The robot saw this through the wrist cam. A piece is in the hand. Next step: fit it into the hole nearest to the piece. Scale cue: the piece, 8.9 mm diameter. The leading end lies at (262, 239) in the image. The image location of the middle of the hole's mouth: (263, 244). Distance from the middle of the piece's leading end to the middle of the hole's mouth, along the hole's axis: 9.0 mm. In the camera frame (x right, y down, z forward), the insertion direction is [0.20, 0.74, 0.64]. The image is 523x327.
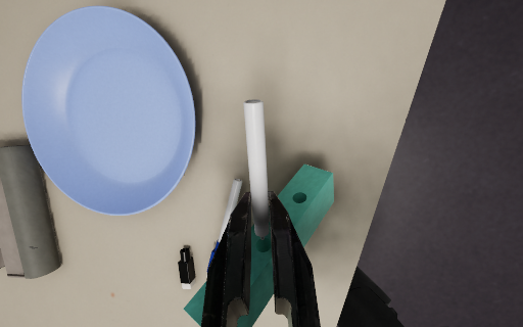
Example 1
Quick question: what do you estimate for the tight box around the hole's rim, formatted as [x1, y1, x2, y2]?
[255, 237, 271, 252]
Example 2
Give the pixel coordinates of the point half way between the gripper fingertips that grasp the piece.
(259, 193)
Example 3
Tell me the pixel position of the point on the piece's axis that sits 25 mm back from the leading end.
(260, 203)
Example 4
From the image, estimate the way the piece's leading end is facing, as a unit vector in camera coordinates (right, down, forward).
[0.05, 0.89, 0.45]
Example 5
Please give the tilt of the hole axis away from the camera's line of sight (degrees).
33
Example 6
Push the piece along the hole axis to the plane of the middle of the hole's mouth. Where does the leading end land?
(265, 247)
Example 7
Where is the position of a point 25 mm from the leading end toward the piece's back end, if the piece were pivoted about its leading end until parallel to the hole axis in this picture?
(252, 212)
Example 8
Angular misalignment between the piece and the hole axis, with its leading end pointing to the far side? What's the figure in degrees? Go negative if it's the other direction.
-11
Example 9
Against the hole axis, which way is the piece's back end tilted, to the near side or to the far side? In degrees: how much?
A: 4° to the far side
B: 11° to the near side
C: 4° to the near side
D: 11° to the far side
D
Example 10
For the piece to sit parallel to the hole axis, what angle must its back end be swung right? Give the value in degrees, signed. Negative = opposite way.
-12
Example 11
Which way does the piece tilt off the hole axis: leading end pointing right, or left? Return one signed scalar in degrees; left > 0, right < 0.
12
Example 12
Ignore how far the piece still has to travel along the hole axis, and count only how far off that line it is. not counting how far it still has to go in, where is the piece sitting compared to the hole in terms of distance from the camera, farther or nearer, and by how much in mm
nearer, 2.4 mm
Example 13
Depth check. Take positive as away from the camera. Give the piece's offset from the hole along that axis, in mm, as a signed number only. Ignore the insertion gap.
-2.4
